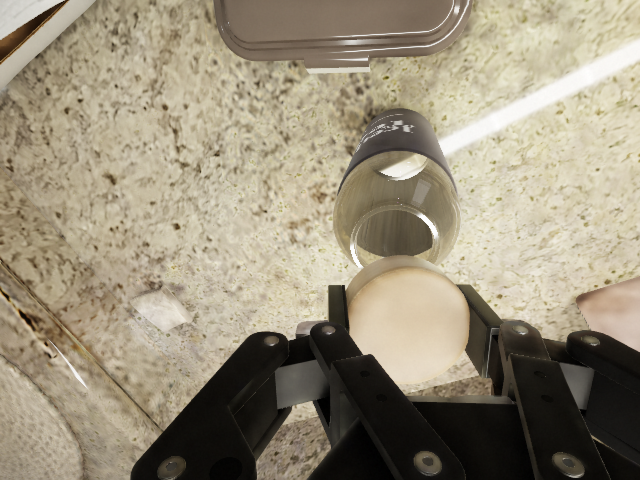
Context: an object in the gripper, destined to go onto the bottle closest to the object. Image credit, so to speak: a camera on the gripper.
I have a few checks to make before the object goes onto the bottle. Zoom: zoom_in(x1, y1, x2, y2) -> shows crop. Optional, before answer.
zoom_in(310, 190, 530, 410)
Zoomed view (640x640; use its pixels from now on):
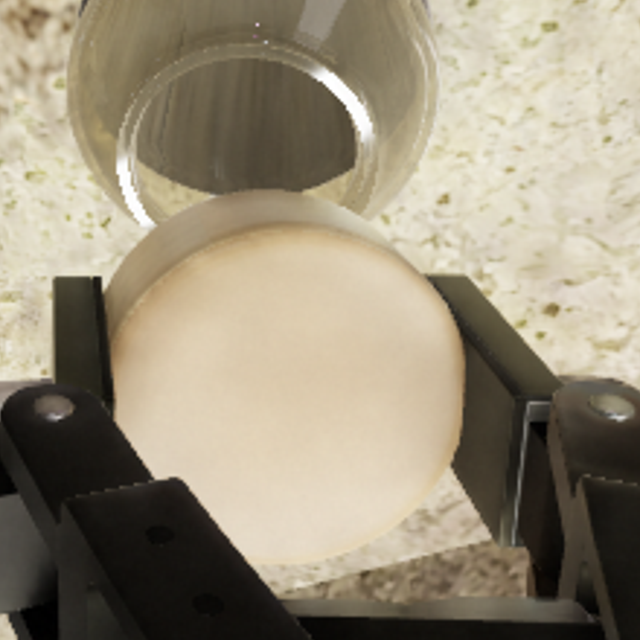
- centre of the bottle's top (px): (243, 165)
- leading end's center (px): (256, 343)
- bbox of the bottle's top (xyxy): [116, 45, 378, 273]
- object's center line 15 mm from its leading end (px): (275, 386)
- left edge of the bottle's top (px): (114, 161)
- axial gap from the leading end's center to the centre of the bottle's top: 19.1 mm
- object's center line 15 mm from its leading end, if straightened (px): (255, 407)
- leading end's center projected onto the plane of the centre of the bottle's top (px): (256, 275)
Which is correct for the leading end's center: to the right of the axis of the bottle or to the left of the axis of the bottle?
right
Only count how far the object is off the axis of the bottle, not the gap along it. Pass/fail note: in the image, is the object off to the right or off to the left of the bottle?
Off to the right
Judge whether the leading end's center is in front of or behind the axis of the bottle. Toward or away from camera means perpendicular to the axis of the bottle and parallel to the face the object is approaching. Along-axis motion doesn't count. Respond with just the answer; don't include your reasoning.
behind
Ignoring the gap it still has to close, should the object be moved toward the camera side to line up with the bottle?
Yes
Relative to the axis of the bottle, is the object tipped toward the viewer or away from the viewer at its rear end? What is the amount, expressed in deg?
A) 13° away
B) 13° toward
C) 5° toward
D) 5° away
B
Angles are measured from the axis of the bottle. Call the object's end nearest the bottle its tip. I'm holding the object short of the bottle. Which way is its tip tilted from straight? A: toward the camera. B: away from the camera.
B
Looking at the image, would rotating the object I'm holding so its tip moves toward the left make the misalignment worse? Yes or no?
Yes
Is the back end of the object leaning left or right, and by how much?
Right, 11°
